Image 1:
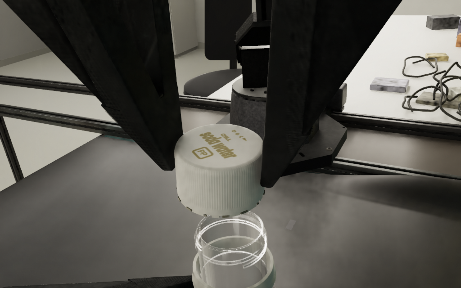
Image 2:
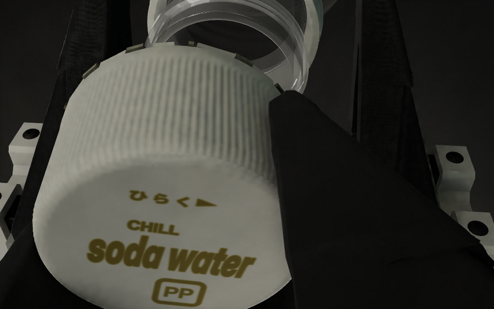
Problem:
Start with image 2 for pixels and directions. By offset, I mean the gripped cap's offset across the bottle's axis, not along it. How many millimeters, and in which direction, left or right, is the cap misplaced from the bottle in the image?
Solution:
3.8 mm, left
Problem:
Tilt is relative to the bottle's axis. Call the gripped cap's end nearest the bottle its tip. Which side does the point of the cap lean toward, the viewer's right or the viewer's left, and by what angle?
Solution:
The viewer's left, 6.8°
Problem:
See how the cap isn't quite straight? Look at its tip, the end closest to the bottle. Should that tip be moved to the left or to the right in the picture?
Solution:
Right
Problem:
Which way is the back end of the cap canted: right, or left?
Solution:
It's canted right.
